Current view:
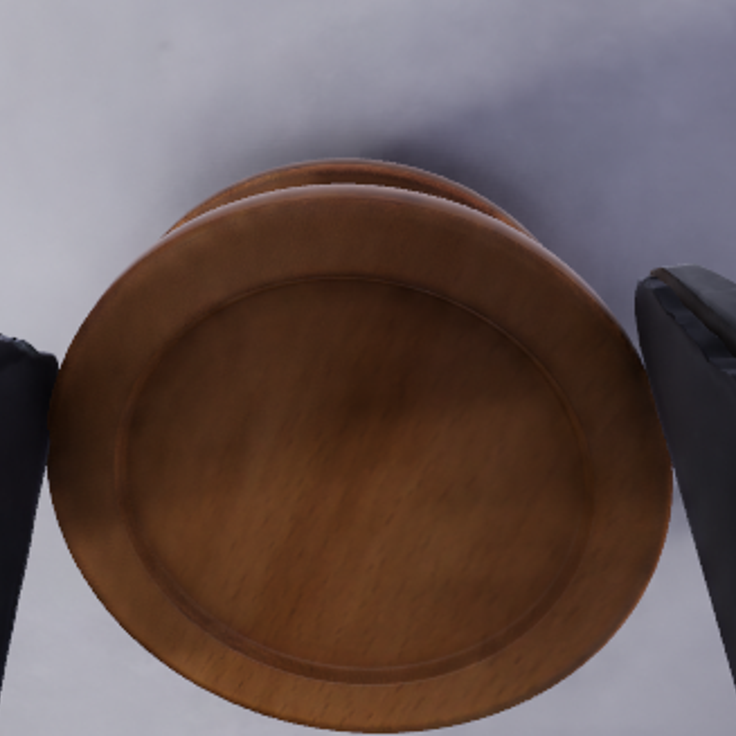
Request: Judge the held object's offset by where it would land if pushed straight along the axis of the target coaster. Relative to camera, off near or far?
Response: Near

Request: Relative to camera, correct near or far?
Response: Far

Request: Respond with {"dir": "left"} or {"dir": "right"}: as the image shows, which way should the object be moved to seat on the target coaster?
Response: {"dir": "left"}

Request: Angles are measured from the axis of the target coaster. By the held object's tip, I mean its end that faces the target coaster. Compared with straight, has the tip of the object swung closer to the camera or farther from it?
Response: closer

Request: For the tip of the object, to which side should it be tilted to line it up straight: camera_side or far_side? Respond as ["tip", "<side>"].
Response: ["tip", "far_side"]

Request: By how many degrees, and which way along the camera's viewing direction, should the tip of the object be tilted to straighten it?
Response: 2° away from the camera
